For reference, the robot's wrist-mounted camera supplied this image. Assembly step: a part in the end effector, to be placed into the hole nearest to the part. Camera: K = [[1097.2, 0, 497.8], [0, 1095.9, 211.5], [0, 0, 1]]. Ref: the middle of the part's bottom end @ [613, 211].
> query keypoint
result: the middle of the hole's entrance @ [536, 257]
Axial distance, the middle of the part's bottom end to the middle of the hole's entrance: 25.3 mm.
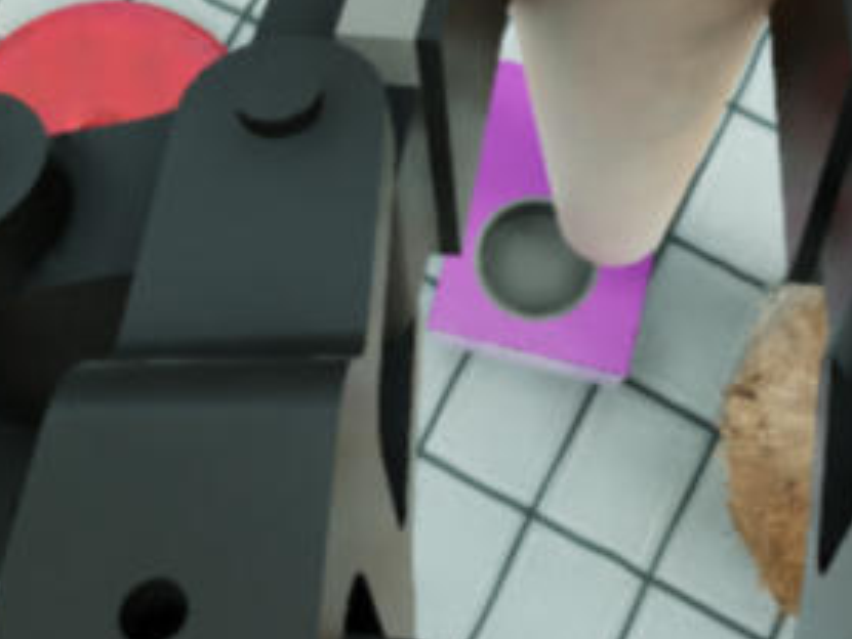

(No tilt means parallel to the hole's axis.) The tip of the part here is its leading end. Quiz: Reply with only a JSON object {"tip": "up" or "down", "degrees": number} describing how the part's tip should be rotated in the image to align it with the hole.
{"tip": "down", "degrees": 4}

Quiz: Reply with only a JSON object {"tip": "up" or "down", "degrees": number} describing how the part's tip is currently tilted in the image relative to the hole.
{"tip": "up", "degrees": 4}

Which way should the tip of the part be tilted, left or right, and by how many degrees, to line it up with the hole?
Left, 5 degrees

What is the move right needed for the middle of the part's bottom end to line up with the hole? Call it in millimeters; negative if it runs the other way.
-18.3

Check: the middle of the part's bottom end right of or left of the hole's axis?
right

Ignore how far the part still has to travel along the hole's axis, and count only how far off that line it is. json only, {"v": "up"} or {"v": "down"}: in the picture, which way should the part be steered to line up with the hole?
{"v": "down"}

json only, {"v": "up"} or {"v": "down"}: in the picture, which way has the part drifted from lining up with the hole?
{"v": "up"}

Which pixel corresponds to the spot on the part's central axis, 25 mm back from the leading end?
[615, 194]

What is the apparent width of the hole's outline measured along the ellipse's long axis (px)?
117

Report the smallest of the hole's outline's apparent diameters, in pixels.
113

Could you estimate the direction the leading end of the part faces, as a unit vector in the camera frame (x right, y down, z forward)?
[0.09, 0.15, 0.98]

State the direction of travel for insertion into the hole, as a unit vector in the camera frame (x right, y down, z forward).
[0.00, 0.23, 0.97]

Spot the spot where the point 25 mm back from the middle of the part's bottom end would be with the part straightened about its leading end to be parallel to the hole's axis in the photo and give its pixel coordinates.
[624, 186]

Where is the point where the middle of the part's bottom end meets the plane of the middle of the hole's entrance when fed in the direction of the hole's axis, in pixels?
[604, 233]
